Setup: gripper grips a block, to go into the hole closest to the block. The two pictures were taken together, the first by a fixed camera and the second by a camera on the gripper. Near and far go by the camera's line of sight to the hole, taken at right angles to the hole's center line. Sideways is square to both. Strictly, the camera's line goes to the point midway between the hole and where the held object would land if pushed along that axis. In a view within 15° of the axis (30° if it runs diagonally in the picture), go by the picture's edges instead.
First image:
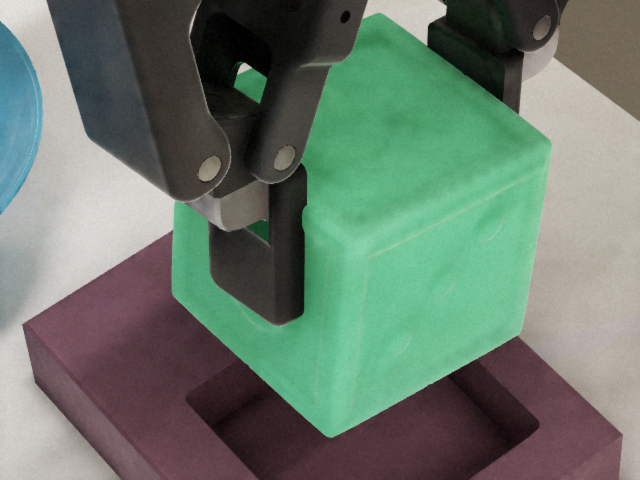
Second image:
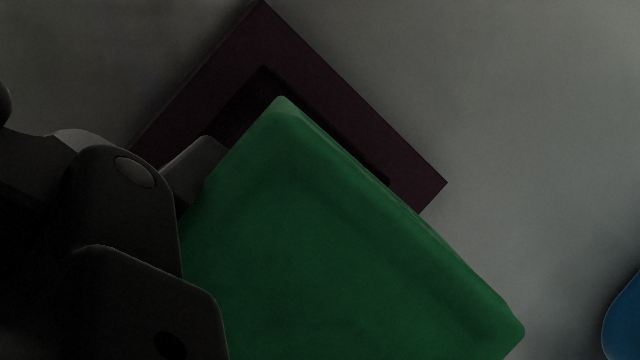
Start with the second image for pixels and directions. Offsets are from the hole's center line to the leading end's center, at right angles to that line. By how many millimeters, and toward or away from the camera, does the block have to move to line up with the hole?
2.1 mm toward the camera.
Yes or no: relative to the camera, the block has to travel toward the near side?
Yes
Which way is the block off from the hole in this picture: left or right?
left
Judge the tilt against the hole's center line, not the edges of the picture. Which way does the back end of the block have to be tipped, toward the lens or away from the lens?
Away from the lens
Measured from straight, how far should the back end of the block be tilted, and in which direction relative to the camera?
8.0°, away from the camera
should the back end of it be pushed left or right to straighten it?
right
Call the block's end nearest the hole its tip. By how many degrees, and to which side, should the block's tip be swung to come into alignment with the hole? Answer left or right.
8.4 degrees, left
